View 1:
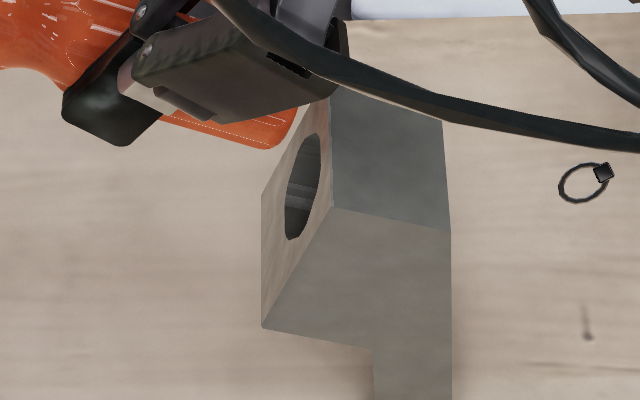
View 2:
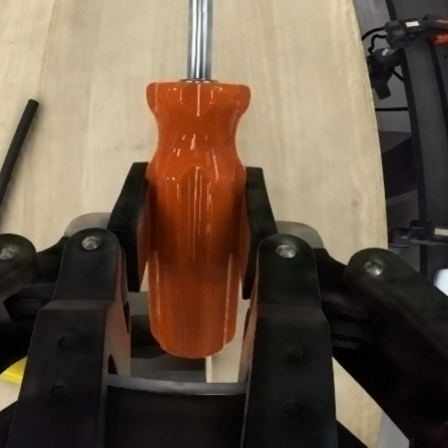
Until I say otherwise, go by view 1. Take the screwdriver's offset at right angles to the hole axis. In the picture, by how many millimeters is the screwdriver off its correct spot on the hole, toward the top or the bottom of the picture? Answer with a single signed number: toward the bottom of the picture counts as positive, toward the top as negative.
-22 mm
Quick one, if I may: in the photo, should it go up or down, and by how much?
Down, 22 mm
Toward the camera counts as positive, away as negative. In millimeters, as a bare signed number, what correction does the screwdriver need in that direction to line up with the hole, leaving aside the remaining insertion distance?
6
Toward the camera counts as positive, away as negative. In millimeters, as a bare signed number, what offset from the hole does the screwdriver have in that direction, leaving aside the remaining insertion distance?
-6
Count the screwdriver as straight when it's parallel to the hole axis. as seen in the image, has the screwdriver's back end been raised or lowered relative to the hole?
it's been raised.
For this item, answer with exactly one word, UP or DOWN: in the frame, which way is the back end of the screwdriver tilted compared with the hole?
UP
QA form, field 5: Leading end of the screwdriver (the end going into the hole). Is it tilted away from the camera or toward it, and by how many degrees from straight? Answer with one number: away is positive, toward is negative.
-2°
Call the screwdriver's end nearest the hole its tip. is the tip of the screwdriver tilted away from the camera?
no
